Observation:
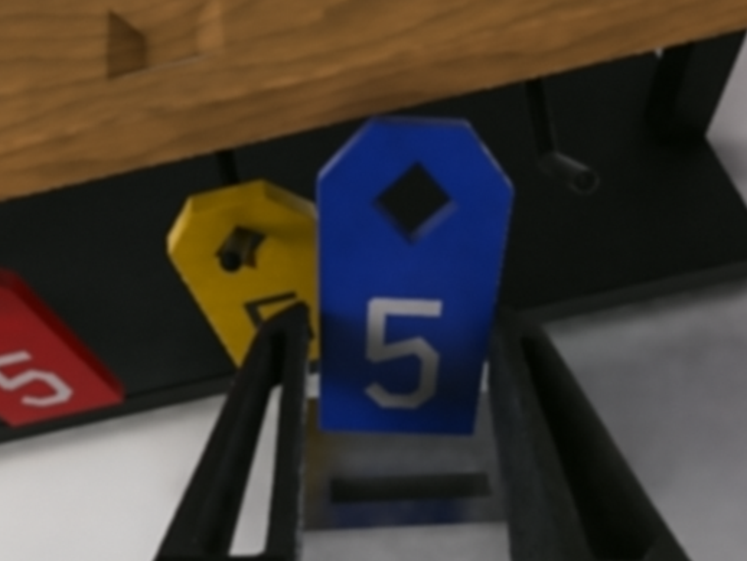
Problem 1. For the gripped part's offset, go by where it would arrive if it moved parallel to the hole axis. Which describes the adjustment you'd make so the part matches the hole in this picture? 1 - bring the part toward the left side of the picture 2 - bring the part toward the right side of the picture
2
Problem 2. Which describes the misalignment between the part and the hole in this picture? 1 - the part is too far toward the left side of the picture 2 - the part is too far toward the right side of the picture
1
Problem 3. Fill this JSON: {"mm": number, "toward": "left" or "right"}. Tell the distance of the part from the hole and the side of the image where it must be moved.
{"mm": 3.5, "toward": "right"}
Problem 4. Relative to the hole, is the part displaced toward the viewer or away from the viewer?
Away from the viewer
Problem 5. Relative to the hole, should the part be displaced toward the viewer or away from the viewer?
Toward the viewer
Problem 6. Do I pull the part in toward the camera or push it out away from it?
Pull it in toward the camera, 8.9 mm.
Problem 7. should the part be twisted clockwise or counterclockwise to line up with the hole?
counterclockwise
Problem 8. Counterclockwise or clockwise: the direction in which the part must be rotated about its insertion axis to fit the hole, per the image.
counterclockwise
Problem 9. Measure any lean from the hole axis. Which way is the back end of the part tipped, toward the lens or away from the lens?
Away from the lens
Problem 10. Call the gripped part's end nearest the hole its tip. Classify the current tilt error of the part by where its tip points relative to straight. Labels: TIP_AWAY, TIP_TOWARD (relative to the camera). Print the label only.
TIP_TOWARD
